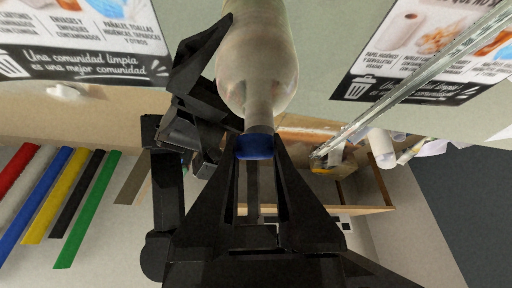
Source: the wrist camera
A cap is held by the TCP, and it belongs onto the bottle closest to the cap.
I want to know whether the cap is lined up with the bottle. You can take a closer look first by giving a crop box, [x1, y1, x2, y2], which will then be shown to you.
[210, 70, 310, 170]
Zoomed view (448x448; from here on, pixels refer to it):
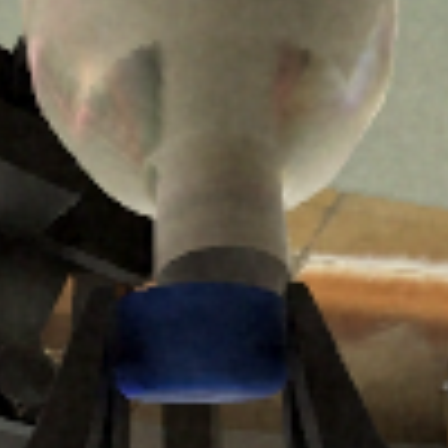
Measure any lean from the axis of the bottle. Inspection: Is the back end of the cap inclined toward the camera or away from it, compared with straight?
The back end is inclined 16° away from the camera.
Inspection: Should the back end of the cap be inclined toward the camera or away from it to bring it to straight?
The back end should be inclined 16° toward the camera.
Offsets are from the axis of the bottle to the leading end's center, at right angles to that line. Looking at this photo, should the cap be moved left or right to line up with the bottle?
It should be moved right.
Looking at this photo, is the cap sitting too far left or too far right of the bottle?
It's sitting too far left.
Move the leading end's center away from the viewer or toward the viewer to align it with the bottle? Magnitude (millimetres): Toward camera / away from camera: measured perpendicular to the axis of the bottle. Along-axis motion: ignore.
4.0 mm away
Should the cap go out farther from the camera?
Yes
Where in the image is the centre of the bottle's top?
(223, 284)
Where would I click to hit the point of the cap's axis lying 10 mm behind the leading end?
(201, 363)
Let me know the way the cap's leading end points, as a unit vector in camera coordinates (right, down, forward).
[-0.03, -0.98, 0.21]
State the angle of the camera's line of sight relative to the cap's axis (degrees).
76
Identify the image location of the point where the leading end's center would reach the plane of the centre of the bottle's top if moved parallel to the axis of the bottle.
(198, 273)
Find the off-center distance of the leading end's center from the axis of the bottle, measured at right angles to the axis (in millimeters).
5.8
